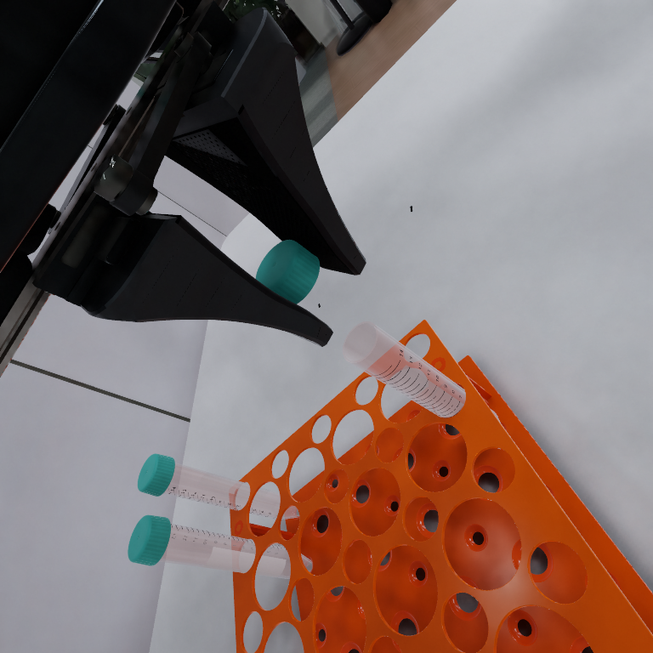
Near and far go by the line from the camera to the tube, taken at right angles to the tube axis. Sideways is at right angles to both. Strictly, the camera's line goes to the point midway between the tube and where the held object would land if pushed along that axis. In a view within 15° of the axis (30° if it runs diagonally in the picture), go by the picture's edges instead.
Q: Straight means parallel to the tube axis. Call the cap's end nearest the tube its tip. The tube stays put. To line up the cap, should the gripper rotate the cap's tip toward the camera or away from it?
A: Rotate the tip 4° toward the camera.
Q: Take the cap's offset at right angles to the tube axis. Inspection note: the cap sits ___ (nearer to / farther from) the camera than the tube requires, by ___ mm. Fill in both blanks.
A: Farther from, 10.1 mm
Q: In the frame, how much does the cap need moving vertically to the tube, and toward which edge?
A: 4.9 mm, toward the bottom edge
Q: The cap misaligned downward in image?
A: No
